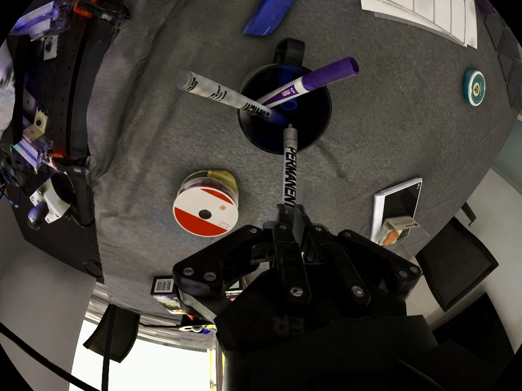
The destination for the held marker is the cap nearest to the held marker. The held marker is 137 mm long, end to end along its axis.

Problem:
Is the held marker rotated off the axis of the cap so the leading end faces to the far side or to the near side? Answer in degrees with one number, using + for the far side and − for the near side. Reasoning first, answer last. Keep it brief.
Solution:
If it were straight, the held marker would be seen about 58° from end-on
It's seen about 60° from end-on
Its rear end leans 60 - 58 = 2° to the far side, so its leading end points to the near side
Answer: -2
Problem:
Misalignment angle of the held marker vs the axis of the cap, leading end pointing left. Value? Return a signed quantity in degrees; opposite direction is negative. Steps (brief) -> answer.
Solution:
Leading end at [290, 123]
50 mm back along its center line: [289, 173]
If it were straight, that would be at [294, 173]
The difference has a component of 5.0 px left
At about 1.15 px/mm, that's 5.0 / 1.15 = 4.3 mm
Its rear end leans asin(4.3 / 50) = 5° that way, so its leading end points right
Answer: -5
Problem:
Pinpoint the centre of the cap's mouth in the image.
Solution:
[288, 105]
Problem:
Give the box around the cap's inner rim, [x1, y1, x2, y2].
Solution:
[281, 101, 295, 109]
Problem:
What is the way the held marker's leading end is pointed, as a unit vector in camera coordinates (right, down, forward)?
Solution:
[0.06, -0.98, 0.17]
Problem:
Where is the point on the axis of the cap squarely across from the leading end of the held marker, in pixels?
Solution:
[290, 123]
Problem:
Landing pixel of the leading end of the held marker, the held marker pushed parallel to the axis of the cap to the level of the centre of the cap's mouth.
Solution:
[288, 105]
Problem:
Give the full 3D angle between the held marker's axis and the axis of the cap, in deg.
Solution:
5
